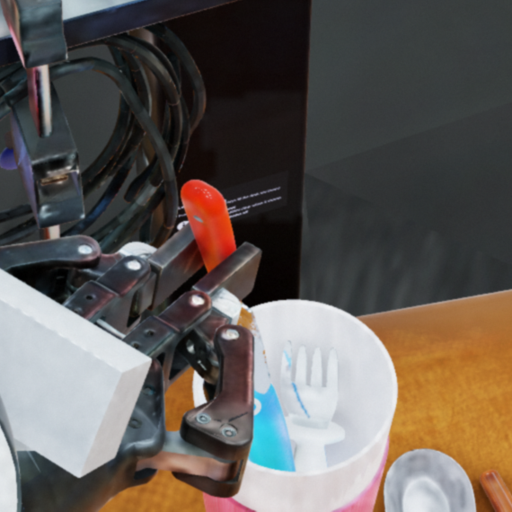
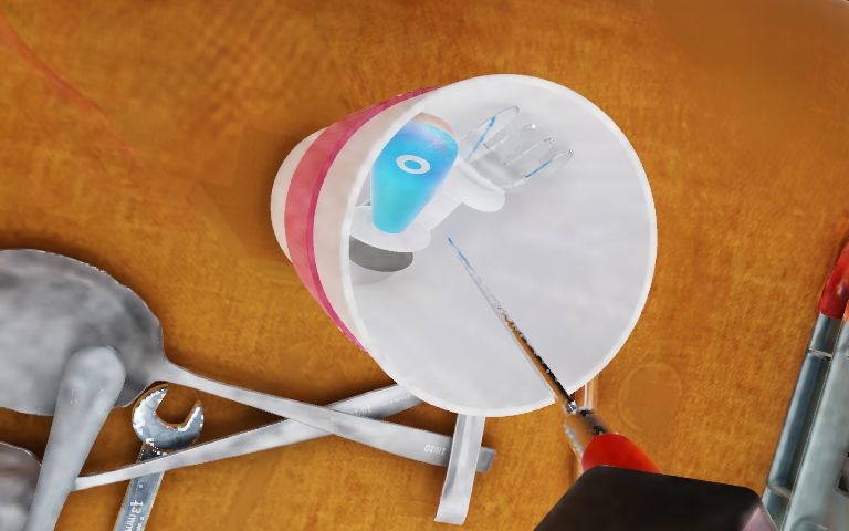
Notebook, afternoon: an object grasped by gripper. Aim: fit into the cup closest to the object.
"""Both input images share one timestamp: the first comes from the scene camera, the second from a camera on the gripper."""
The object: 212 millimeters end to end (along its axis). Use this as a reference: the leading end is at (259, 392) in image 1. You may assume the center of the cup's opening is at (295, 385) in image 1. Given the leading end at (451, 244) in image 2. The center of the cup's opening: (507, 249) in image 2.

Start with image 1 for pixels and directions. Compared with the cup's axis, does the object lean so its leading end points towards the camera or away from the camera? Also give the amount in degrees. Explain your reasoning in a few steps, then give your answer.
Leading end at (259, 392)
50 mm back along its center line: (246, 351)
If it were straight, that would be at (259, 329)
The difference has a component of 19.9 px towards the camera
At about 2.05 px/mm, that's 19.9 / 2.05 = 9.7 mm
Its back end leans asin(9.7 / 50) = 11° that way, so its leading end points away from the camera
Final answer: Away, 11 degrees
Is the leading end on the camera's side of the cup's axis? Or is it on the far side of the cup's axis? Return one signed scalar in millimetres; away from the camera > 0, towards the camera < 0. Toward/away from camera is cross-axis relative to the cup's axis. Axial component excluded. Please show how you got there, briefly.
Image 1: leading end at (259, 392), cup at (295, 385)
Image 2: leading end at (451, 244), cup at (507, 249)
Let g be the gap along the axis, d the offset away from image 1's camera, and s the offset to the right in image 1
s ≈ -15.6 mm
In image 1 it looks -3.2 mm out along the axis: 0.52 g + 0.86 d + 0.01 s = -3.2
In image 2 it looks 2.3 mm across the axis (down is positive): -0.98 d + 0.17 s = 2.3
Solving: g = 2.5 mm, d = -5.1 mm
Final answer: -5.1
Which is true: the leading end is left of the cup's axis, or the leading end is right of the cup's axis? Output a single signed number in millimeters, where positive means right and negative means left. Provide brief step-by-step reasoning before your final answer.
Leading end at (259, 392), cup at (295, 385)
Gap along the axis ≈ 2.7 mm
Pushed straight in, it lands at (259, 395)
Its miss has a component of 35.9 px left
Scale that way ≈ 2.31 px/mm
Offset = 35.9 / 2.31 = 15.5 mm
Final answer: -15.5
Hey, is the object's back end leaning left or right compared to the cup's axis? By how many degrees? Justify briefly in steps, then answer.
Leading end at (259, 392)
50 mm back along its center line: (246, 351)
If it were straight, that would be at (259, 329)
The difference has a component of 12.4 px left
At about 2.41 px/mm, that's 12.4 / 2.41 = 5.1 mm
Its back end leans asin(5.1 / 50) = 6° that way, so its leading end points right
Final answer: Left, 6 degrees
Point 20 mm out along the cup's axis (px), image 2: (540, 257)
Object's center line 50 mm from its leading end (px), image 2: (492, 301)
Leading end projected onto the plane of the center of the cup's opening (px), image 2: (448, 243)
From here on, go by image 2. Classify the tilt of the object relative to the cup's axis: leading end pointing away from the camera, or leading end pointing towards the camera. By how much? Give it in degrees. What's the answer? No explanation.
Away, 8 degrees
